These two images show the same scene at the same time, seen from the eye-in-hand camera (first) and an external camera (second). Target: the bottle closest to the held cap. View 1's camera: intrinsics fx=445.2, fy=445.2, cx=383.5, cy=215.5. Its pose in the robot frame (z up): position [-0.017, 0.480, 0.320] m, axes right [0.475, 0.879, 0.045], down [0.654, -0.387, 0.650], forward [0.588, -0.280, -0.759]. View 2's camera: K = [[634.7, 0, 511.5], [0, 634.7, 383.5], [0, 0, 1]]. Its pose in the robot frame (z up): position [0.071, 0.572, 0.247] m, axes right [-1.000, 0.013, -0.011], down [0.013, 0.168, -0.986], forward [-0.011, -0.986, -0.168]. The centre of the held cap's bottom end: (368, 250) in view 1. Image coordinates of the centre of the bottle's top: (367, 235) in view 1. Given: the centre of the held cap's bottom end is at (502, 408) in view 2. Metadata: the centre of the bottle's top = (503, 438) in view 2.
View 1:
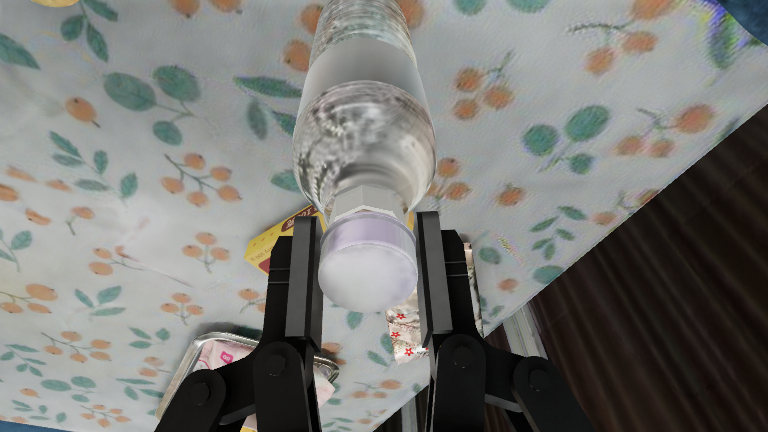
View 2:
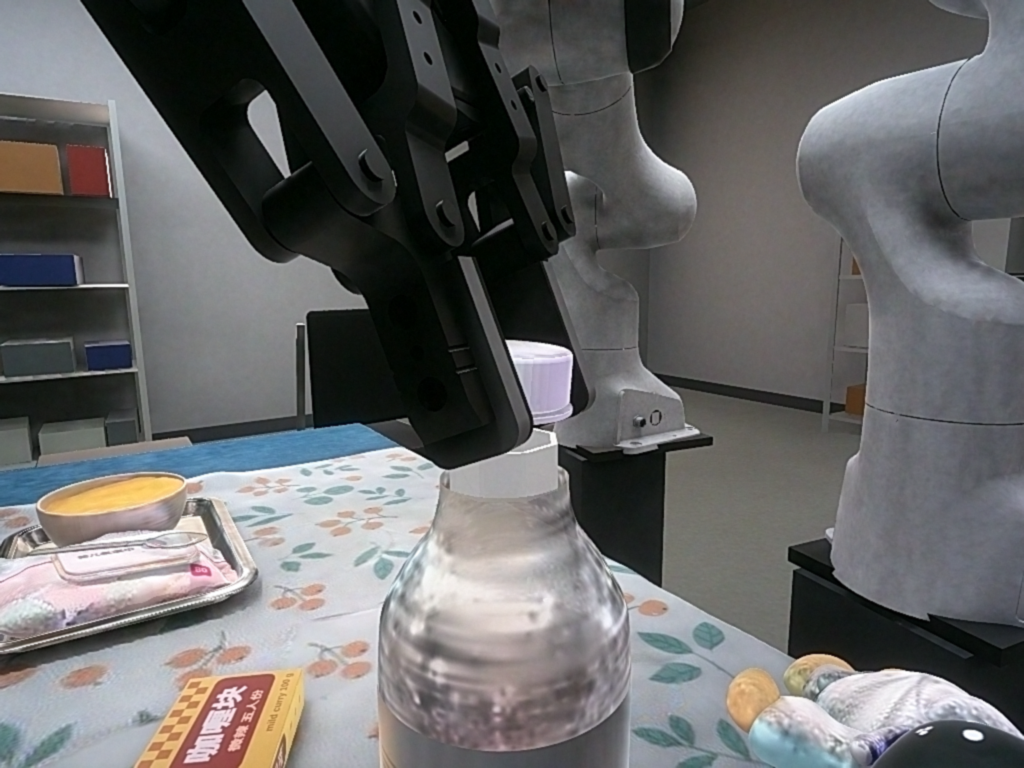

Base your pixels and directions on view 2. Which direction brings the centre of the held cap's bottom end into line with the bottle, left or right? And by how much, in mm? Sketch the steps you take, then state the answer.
Leading end at (502, 408), bottle at (503, 438)
Gap along the axis ≈ 7.1 mm
Pushed straight on, it lands at (502, 438)
Its miss has a component of 0.8 px left
Scale that way ≈ 4.4 px/mm
Offset = 0.8 / 4.4 = 0.2 mm
Answer: Right, 0.2 mm

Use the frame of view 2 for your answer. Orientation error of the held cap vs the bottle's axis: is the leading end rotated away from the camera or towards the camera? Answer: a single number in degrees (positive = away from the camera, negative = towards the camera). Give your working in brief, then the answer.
Leading end at (502, 408)
10 mm back along its center line: (504, 364)
If it were straight, that would be at (501, 364)
The difference has a component of 0.1 px towards the camera
At about 0.62 px/mm, that's 0.1 / 0.62 = 0.2 mm
Its back end leans asin(0.2 / 10) = 1° that way, so its leading end points away from the camera
Answer: 1
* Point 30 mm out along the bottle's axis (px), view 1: (368, 307)
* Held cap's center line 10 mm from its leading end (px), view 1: (368, 272)
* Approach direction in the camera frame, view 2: [0.01, 0.99, 0.17]
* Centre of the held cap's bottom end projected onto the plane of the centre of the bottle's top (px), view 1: (368, 235)

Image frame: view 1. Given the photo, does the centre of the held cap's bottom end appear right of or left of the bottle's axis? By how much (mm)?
Right, 0.4 mm
